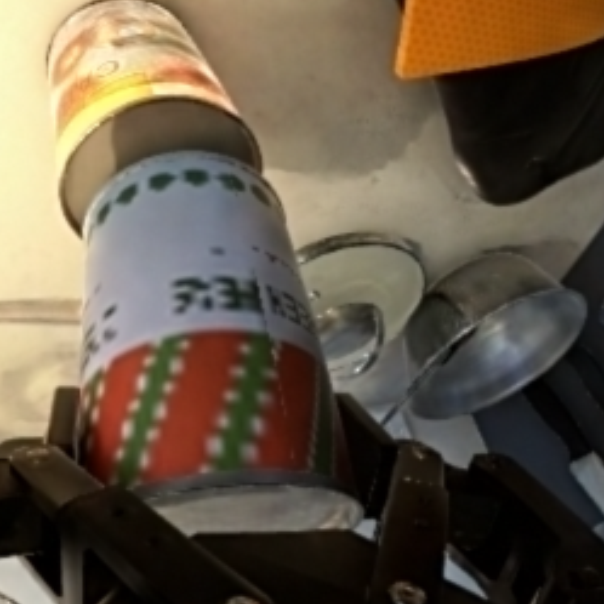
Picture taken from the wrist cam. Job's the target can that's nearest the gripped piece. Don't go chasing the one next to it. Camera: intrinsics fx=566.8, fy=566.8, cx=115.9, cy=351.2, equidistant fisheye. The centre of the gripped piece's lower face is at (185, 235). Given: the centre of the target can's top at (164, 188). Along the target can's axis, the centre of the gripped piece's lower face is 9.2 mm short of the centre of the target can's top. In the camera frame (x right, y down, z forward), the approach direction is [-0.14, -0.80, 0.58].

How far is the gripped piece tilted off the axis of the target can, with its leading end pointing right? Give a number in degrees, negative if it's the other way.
7
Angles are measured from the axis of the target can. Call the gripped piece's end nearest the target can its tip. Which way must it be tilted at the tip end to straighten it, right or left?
left
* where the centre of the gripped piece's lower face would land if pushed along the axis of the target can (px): (179, 219)
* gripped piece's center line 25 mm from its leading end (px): (191, 284)
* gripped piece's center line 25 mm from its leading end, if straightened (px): (201, 284)
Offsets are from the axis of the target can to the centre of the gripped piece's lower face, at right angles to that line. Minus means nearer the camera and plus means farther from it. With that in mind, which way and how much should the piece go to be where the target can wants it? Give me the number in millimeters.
-16.7 mm
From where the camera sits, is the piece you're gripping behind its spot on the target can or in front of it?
Behind
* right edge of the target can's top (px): (263, 158)
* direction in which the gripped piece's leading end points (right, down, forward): [0.00, -0.80, 0.60]
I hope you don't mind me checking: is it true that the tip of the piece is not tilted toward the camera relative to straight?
Yes
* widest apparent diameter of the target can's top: 209 px
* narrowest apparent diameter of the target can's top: 160 px
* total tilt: 8 degrees
